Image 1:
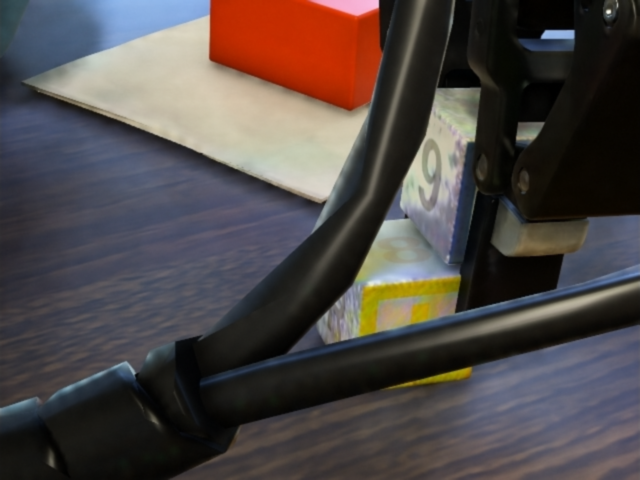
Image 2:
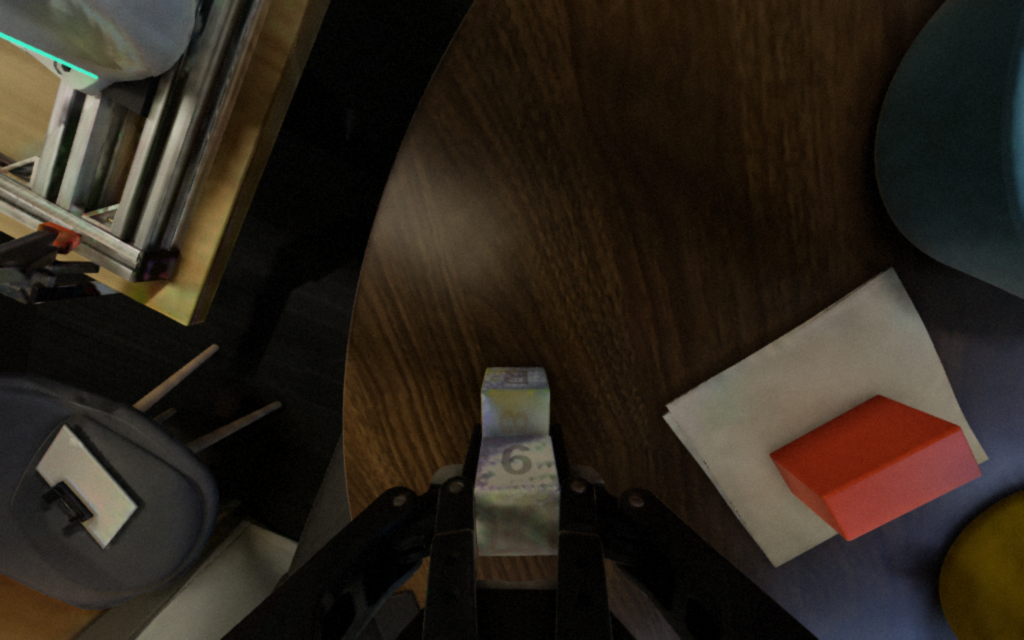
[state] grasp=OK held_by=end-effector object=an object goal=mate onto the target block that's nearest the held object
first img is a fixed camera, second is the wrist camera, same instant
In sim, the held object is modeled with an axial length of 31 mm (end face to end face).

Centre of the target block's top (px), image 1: (402, 248)
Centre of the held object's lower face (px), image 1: (479, 233)
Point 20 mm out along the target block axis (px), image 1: (409, 169)
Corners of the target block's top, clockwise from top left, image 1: (321, 224), (438, 213), (486, 272), (362, 286)
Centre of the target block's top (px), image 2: (515, 422)
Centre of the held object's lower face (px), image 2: (517, 464)
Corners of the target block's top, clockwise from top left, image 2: (480, 390), (550, 390), (549, 452), (482, 452)
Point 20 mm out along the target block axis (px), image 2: (515, 449)
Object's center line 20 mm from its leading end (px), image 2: (517, 500)
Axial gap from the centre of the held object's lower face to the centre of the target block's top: 1.5 mm
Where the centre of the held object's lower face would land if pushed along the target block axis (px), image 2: (516, 461)
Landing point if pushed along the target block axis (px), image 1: (479, 239)
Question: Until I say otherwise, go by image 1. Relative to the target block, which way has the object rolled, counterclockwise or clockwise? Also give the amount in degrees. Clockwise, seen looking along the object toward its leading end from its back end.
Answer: Counterclockwise, 0.7 deg
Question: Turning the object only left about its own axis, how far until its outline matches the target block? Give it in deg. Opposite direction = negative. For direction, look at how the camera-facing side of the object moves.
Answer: 0.7
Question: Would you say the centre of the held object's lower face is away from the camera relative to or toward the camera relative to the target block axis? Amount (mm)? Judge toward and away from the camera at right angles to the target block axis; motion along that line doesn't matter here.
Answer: Away, 8.2 mm
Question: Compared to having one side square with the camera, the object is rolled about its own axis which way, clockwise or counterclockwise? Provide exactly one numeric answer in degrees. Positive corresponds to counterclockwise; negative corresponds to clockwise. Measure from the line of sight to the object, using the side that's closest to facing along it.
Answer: 27.7
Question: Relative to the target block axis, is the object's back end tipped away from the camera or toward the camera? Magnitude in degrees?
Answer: Away, 1.2 deg
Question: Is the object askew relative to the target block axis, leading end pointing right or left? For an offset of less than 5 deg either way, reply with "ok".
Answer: ok
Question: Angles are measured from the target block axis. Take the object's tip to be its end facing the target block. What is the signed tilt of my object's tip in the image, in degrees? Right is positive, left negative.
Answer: -3.4°
